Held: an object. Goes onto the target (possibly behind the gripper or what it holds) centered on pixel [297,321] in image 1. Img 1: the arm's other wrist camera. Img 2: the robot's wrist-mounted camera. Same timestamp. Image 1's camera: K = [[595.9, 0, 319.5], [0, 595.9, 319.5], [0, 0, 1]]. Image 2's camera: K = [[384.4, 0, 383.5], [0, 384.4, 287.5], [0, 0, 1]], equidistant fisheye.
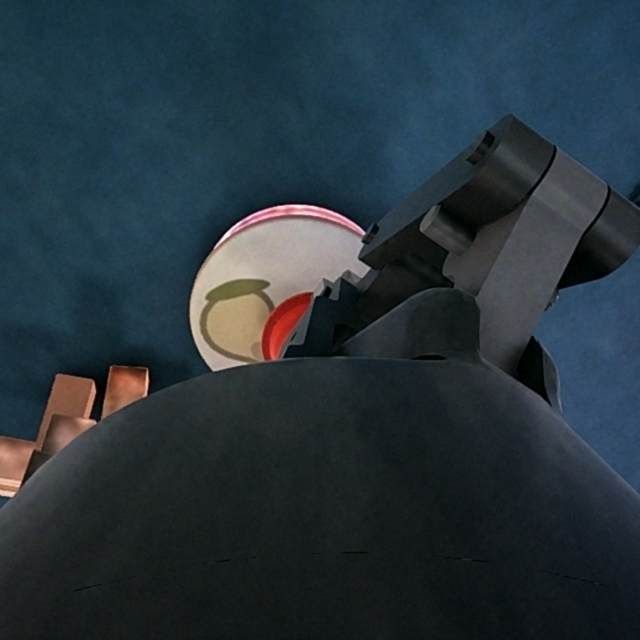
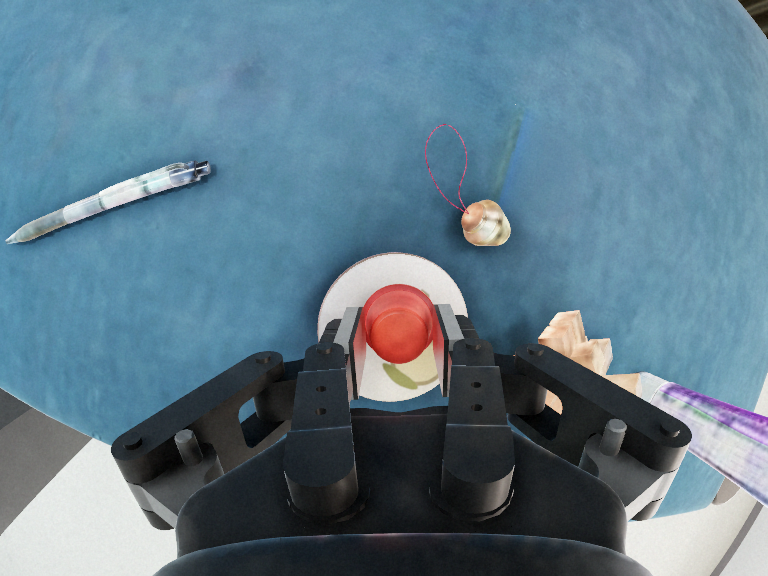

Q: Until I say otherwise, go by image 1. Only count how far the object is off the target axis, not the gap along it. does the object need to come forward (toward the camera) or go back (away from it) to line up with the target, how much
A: forward, 4 mm
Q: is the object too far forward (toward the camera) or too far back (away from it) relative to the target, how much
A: too far back, 4 mm
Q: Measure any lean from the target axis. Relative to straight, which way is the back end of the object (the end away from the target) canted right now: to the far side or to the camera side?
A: Camera side
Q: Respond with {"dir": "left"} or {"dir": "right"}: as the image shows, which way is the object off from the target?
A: {"dir": "right"}
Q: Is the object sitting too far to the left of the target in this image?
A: No
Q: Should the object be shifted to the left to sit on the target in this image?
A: Yes
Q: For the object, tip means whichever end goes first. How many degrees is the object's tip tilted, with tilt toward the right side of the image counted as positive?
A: -7°
